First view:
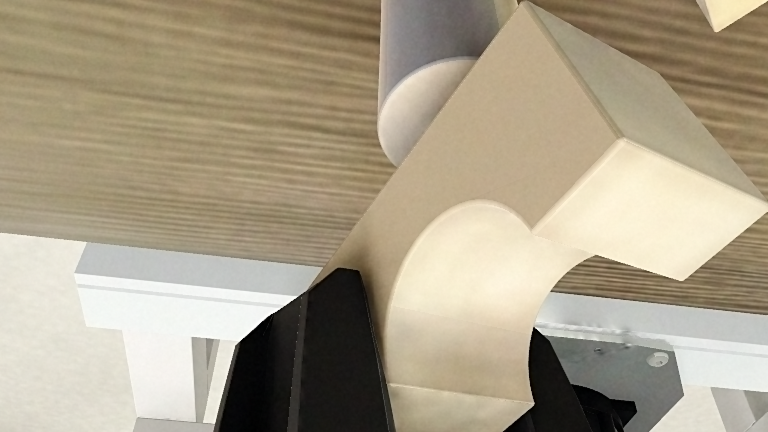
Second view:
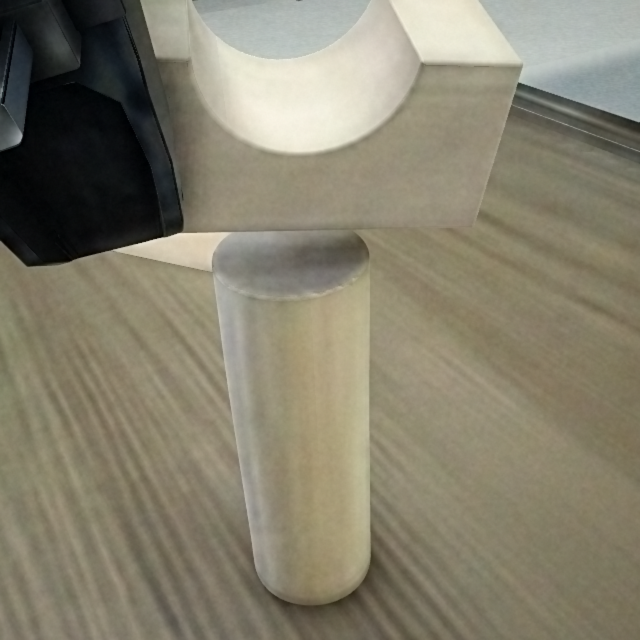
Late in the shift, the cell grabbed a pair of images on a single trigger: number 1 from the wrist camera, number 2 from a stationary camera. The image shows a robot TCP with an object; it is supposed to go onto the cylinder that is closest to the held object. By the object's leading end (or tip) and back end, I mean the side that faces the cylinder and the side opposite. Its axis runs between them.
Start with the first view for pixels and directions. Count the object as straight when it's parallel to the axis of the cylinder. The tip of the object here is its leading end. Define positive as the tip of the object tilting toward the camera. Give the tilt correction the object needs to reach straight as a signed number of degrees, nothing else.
-3

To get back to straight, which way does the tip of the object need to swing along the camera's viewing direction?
Away from the camera

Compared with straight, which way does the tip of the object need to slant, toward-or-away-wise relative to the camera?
Away from the camera

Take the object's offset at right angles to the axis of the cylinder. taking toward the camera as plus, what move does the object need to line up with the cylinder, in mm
+1 mm

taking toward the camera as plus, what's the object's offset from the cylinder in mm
-1 mm

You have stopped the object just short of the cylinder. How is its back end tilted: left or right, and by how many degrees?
Right, 13°

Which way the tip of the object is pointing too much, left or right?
It points too much to the left.

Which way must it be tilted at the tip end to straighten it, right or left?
right
